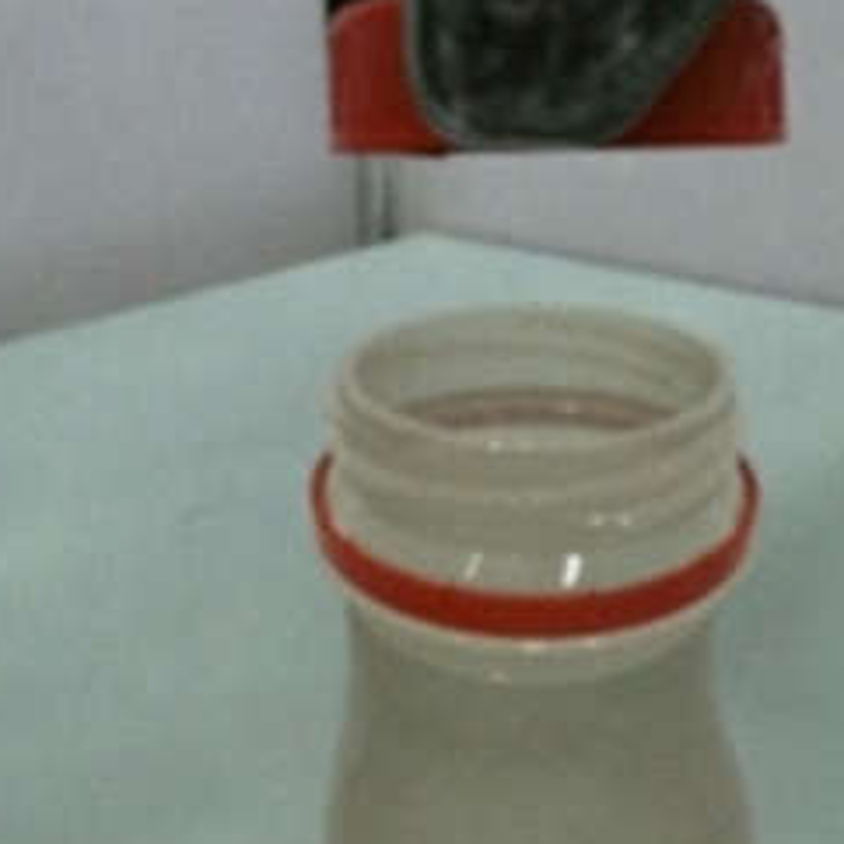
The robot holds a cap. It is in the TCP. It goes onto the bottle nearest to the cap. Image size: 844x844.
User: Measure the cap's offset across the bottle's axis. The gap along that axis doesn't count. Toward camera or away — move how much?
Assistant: 6.3 mm toward the camera.

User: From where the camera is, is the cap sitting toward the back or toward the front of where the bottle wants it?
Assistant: back

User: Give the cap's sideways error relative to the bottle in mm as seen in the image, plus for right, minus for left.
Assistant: +1.6 mm

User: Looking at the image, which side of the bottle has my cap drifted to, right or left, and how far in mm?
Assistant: Right, 1.6 mm

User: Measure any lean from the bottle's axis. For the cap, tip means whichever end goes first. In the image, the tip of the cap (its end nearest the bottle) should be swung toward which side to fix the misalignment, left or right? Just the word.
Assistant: left

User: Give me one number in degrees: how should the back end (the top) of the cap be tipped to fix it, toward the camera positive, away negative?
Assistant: +7°

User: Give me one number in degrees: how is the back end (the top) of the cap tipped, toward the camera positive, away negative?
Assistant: -7°

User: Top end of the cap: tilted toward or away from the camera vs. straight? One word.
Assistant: away
